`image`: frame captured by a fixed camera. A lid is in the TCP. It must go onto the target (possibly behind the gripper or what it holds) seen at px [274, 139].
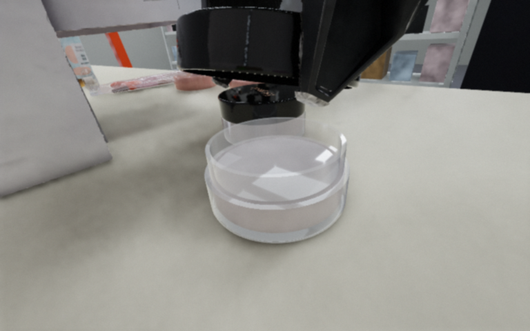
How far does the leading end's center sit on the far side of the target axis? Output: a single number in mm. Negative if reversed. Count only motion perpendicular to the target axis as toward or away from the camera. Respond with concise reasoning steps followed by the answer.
Leading end at (268, 80), target at (274, 139)
Gap along the axis ≈ 19.8 mm
Pushed straight on, it lands at (271, 140)
Its miss has a component of 0.2 px to the near side
Scale that way ≈ 1.17 px/mm
Offset = 0.2 / 1.17 = 0.2 mm
Final answer: -0.2
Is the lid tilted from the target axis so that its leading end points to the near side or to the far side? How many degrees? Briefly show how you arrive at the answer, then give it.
If it were straight, the lid would be seen about 80° from end-on
It's seen about 92° from end-on
Its top leans 92 - 80 = 12° to the far side, so its leading end points to the near side
Final answer: Near side, 12 degrees
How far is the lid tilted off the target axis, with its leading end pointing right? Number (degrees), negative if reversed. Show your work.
Leading end at (268, 80)
10 mm back along its center line: (271, 44)
If it were straight, that would be at (266, 43)
The difference has a component of 5.5 px right
At about 3.48 px/mm, that's 5.5 / 3.48 = 1.6 mm
Its top leans asin(1.6 / 10) = 9° that way, so its leading end points left
Final answer: -9
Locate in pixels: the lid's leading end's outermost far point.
(266, 83)
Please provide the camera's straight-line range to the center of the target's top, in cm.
8.1 cm
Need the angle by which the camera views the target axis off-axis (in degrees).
66 degrees
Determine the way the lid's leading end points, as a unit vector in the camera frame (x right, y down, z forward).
[-0.10, 0.95, 0.31]
